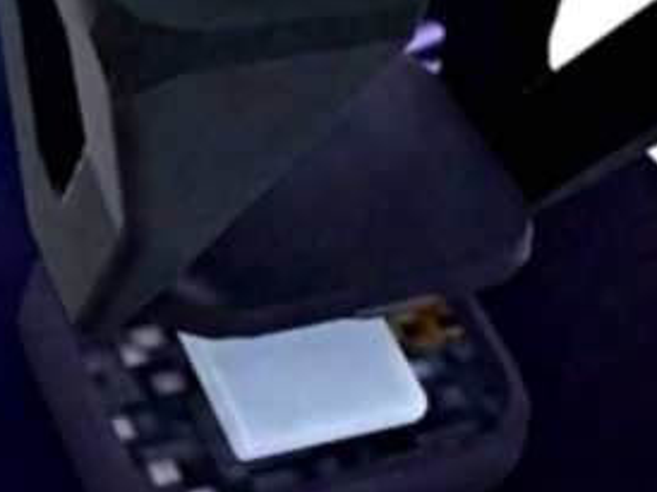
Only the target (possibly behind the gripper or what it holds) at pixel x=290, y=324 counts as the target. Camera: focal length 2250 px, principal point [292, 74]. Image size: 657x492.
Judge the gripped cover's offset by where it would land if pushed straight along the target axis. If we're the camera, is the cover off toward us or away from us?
away from us

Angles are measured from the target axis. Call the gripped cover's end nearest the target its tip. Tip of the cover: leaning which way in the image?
Right

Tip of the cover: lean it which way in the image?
Left

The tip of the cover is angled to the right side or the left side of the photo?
It is angled to the right side.

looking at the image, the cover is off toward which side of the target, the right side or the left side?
the left side

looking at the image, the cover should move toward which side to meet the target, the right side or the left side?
the right side

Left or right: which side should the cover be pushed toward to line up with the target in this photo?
right

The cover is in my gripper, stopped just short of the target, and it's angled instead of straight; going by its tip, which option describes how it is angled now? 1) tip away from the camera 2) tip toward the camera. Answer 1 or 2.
2
